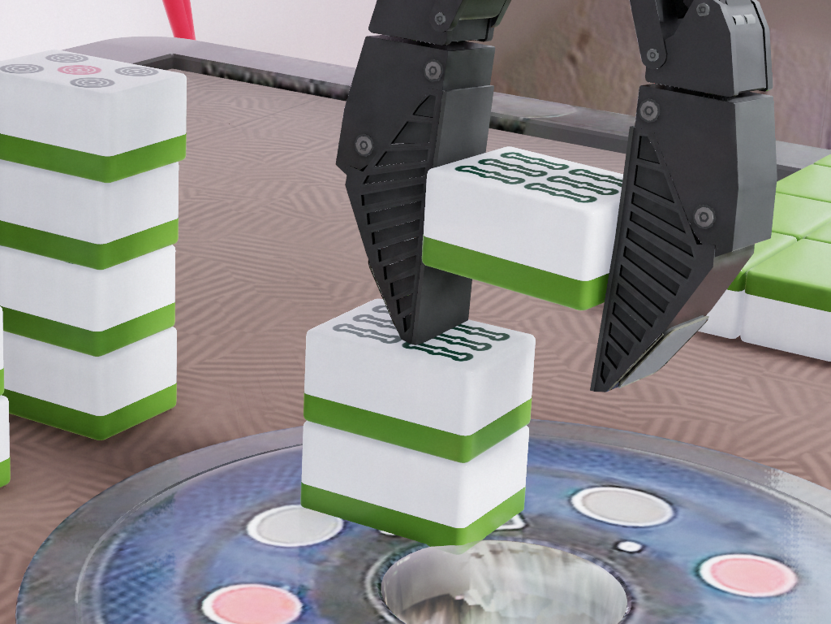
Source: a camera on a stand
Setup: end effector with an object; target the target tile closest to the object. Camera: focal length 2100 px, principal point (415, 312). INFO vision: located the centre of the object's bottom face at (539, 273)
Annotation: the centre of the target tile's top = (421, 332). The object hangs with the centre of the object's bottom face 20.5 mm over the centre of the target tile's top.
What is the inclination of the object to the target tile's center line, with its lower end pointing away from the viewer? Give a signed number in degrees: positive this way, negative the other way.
1
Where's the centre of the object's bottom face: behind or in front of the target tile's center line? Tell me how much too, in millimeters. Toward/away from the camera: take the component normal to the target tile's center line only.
9 mm in front
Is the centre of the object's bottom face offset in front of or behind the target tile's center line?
In front
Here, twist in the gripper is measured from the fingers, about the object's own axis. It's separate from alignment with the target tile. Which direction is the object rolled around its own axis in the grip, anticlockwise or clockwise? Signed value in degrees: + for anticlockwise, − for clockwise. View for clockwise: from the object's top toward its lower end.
-7
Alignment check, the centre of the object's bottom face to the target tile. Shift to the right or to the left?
Left
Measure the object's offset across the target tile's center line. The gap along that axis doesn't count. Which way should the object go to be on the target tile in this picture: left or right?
left
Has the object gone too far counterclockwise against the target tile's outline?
No
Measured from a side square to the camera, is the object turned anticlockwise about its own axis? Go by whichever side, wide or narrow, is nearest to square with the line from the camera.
No
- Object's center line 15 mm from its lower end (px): (544, 215)
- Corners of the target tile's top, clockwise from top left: (302, 329), (376, 295), (539, 334), (471, 372)
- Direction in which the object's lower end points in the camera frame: [-0.05, 0.94, 0.33]
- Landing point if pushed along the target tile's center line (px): (534, 350)
